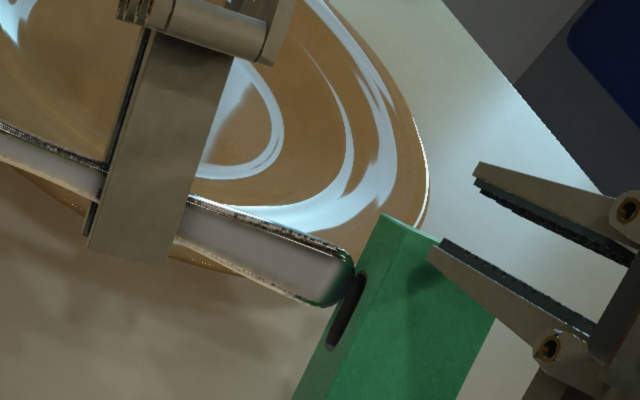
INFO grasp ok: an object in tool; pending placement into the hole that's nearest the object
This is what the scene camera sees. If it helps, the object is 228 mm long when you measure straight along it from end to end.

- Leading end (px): (348,286)
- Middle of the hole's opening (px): (346,311)
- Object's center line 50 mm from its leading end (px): (190,220)
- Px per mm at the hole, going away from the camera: 1.4
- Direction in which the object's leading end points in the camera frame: [0.86, 0.39, 0.33]
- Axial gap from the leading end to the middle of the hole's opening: 0.9 mm
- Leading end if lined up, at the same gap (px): (343,309)
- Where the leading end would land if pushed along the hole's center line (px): (351,287)
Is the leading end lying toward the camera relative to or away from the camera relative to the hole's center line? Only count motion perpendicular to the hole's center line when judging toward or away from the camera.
Away
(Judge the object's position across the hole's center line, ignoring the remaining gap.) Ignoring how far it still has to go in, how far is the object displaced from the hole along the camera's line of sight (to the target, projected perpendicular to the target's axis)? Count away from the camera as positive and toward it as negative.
+3.1 mm
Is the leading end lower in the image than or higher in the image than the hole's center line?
Higher
